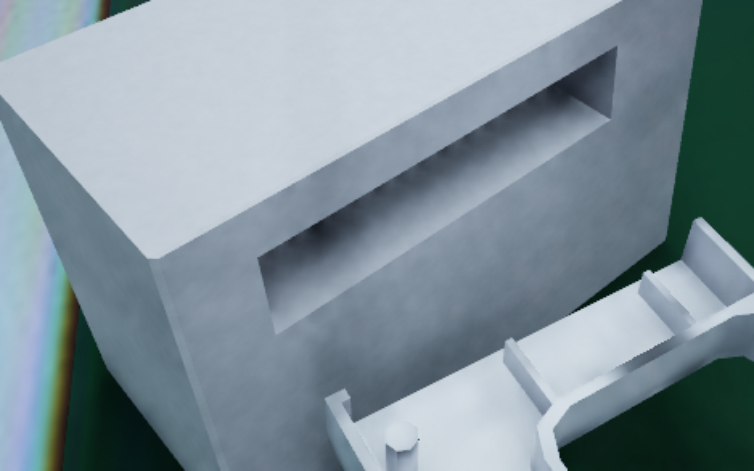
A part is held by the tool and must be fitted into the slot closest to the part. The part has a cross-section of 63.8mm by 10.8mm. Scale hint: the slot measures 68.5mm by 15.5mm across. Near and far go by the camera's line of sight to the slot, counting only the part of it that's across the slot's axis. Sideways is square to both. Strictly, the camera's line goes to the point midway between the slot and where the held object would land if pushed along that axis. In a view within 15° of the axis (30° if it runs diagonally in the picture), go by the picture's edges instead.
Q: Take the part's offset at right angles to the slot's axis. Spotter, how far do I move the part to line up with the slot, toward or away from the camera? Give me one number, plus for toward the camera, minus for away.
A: +7.9 mm
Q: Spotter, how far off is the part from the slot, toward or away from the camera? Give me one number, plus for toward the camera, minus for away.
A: -7.9 mm
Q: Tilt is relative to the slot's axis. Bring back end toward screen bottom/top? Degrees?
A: Toward screen top, 12°
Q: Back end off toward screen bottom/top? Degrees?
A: Toward screen bottom, 12°
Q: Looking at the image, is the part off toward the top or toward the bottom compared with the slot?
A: It's off toward the bottom of the image.
